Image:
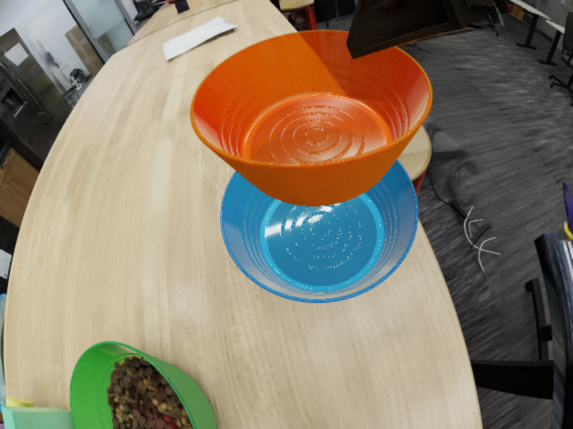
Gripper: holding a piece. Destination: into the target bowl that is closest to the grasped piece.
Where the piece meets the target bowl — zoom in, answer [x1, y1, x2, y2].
[170, 60, 500, 390]
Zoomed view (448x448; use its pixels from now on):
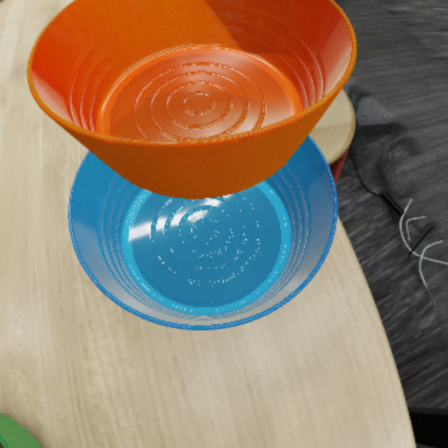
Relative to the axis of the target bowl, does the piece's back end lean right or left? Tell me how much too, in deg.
0°
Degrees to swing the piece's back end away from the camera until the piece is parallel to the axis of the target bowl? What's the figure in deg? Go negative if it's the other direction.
1
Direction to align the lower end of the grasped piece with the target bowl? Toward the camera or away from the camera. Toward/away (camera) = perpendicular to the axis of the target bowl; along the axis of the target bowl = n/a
toward
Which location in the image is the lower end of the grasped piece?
(198, 108)
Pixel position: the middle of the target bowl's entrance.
(200, 187)
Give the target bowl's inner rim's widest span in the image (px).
261
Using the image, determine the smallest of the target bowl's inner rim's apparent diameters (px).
227
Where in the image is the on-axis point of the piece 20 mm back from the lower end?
(194, 75)
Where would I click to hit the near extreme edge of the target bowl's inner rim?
(210, 325)
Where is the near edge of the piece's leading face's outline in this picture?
(208, 200)
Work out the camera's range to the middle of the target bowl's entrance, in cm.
14.6 cm
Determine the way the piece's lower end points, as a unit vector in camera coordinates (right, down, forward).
[0.17, 0.46, 0.87]
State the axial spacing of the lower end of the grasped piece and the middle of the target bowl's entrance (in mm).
13.0
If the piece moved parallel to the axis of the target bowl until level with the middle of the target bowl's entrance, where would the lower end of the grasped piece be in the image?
(200, 127)
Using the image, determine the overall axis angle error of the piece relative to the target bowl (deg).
1
